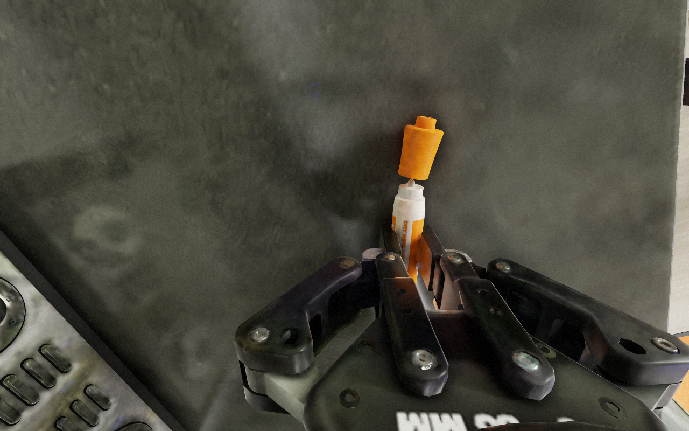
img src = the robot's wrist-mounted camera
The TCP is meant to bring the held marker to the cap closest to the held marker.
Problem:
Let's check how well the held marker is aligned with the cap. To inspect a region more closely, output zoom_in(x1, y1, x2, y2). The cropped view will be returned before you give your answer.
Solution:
zoom_in(360, 160, 460, 260)
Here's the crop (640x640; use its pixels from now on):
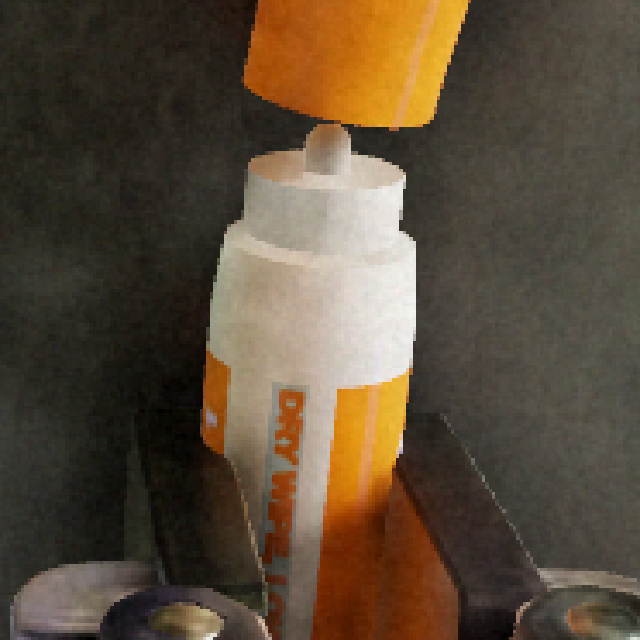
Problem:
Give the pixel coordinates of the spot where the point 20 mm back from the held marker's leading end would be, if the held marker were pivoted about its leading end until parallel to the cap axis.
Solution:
(276, 343)
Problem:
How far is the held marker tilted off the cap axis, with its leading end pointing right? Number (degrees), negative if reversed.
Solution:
-7.9
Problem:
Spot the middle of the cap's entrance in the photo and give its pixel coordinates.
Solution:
(337, 97)
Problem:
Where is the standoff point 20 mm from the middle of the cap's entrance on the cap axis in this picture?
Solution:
(282, 320)
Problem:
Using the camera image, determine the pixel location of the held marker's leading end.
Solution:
(330, 123)
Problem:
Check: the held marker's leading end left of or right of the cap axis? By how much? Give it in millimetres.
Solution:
0.0 mm
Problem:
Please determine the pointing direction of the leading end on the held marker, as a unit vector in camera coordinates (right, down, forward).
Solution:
[0.01, -0.93, -0.37]
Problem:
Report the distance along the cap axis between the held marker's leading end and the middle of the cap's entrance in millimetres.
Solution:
2.2 mm
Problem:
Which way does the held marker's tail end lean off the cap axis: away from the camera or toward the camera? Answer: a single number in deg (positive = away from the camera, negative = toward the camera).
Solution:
-0.7
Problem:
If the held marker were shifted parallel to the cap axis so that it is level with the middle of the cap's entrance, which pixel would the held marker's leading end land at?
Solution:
(336, 97)
